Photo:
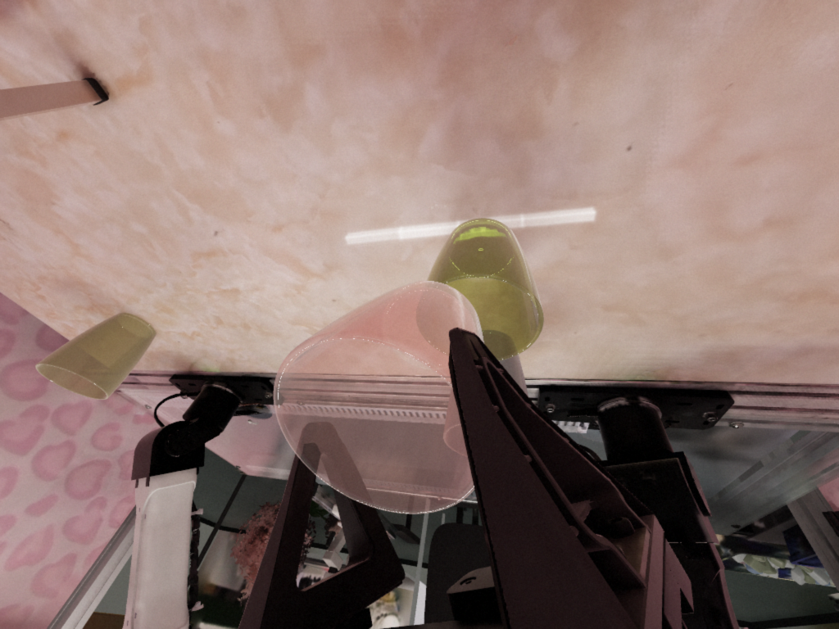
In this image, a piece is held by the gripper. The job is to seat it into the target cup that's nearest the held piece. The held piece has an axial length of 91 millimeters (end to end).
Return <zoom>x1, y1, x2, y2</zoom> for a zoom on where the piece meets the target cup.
<zoom>250, 120, 680, 550</zoom>
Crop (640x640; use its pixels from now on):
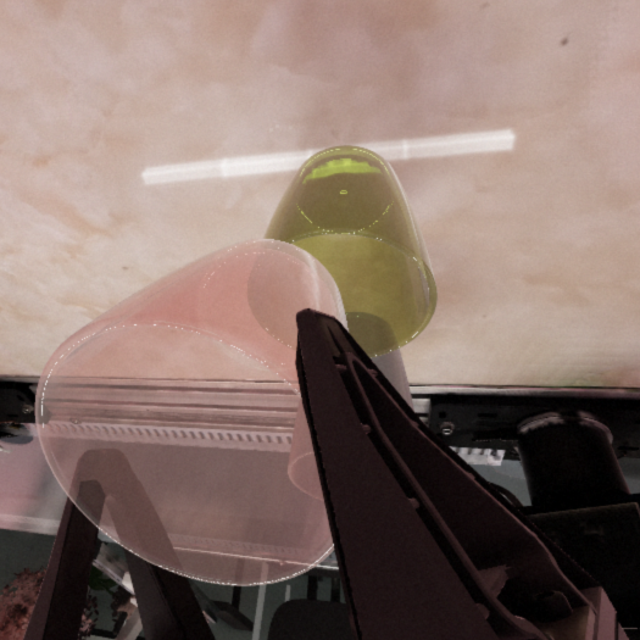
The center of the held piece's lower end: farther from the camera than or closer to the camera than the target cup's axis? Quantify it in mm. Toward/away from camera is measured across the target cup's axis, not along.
closer, 9.5 mm
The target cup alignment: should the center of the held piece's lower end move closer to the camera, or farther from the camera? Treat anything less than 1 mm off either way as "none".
farther
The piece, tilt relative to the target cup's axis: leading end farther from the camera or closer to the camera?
farther
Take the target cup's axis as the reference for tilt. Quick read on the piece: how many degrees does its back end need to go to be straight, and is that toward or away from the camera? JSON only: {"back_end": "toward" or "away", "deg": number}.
{"back_end": "away", "deg": 20}
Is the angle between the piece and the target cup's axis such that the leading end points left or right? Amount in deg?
right, 7 degrees
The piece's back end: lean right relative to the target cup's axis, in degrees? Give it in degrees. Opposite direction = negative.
-7
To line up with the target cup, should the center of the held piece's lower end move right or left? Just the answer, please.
right
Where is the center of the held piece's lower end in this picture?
(268, 307)
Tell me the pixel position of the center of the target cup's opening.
(338, 304)
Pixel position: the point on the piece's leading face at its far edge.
(261, 368)
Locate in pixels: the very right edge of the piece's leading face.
(342, 321)
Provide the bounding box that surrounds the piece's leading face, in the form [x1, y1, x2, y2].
[200, 237, 343, 370]
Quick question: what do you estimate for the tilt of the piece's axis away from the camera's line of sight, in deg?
30 degrees
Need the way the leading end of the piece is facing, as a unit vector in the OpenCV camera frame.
[0.27, -0.40, 0.88]
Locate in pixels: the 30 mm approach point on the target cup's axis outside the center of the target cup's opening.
(335, 357)
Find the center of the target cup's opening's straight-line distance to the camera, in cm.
21.1 cm
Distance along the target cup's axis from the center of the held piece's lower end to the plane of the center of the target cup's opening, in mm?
16.2 mm
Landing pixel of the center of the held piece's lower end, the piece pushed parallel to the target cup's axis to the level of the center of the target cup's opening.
(274, 281)
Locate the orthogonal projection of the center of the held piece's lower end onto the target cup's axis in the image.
(336, 331)
